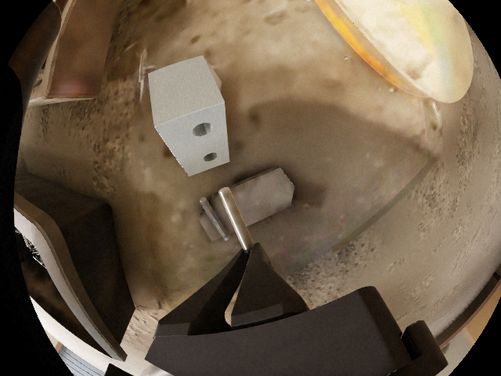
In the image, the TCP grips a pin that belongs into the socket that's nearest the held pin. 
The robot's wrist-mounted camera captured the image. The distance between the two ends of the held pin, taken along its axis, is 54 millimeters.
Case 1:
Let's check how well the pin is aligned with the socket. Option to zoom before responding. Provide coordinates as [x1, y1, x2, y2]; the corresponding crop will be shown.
[160, 150, 280, 270]
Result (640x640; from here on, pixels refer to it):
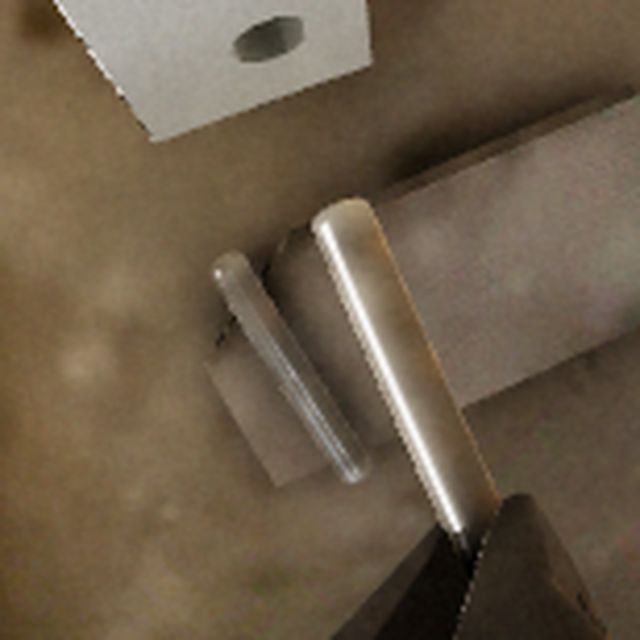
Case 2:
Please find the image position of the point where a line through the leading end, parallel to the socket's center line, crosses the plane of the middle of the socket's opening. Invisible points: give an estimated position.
[277, 44]
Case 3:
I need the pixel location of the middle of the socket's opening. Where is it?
[271, 39]
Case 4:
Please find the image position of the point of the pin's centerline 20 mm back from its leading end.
[404, 362]
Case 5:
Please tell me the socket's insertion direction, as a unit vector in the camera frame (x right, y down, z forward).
[-0.38, -0.90, 0.23]
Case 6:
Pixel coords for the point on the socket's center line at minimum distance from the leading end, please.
[331, 204]
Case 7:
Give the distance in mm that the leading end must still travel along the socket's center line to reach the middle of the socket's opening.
22.8 mm
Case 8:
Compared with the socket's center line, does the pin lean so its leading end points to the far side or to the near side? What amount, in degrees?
7° to the near side
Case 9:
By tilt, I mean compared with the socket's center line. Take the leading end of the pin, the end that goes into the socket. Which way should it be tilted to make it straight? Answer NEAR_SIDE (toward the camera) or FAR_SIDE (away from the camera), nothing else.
FAR_SIDE
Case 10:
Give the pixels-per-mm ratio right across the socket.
8.0
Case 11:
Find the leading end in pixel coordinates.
[337, 206]
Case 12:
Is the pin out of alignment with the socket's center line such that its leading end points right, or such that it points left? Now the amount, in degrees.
2° left
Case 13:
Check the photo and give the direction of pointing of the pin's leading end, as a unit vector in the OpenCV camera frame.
[-0.40, -0.91, 0.10]
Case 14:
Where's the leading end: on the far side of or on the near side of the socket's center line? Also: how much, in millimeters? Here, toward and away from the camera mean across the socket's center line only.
1.7 mm to the far side
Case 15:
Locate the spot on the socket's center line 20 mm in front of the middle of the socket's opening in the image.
[323, 183]
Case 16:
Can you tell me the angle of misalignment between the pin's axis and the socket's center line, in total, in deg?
8
